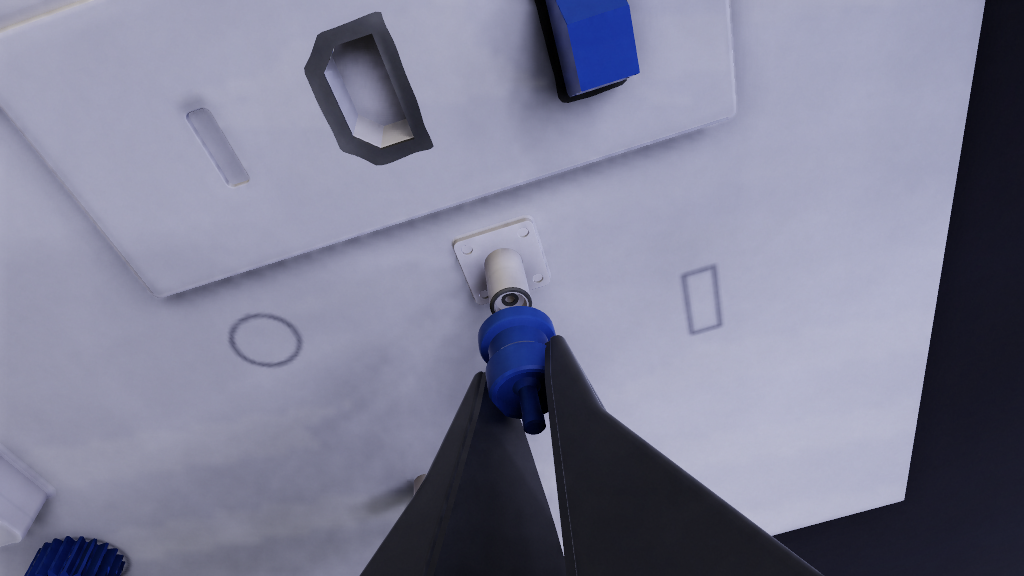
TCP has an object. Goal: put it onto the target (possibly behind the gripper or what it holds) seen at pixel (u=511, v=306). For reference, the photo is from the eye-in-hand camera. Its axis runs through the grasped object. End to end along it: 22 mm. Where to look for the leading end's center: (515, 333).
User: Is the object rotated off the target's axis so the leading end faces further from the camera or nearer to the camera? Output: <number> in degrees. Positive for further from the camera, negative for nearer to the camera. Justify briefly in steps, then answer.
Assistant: If it were straight, the object would be seen about 40° from end-on
It's seen about 43° from end-on
Its rear end leans 43 - 40 = 3° further from the camera, so its leading end points nearer to the camera
So: -3
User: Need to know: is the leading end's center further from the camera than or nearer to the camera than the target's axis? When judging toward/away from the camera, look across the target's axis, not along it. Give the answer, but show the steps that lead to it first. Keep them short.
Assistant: Leading end at (515, 333), target at (511, 306)
Gap along the axis ≈ 10.7 mm
Pushed straight on, it lands at (509, 298)
Its miss has a component of 7.6 px nearer to the camera
Scale that way ≈ 4.07 px/mm
Offset = 7.6 / 4.07 = 1.9 mm
So: Nearer
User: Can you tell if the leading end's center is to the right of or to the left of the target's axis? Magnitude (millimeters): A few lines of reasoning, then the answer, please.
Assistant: Leading end at (515, 333), target at (511, 306)
Gap along the axis ≈ 10.7 mm
Pushed straight on, it lands at (509, 298)
Its miss has a component of 0.8 px to the left
Scale that way ≈ 5.1 px/mm
Offset = 0.8 / 5.1 = 0.2 mm
So: 0.2 mm left
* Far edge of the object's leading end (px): (520, 360)
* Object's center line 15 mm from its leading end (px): (528, 395)
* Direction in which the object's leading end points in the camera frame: [-0.13, -0.62, 0.78]
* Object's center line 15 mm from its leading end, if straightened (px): (526, 392)
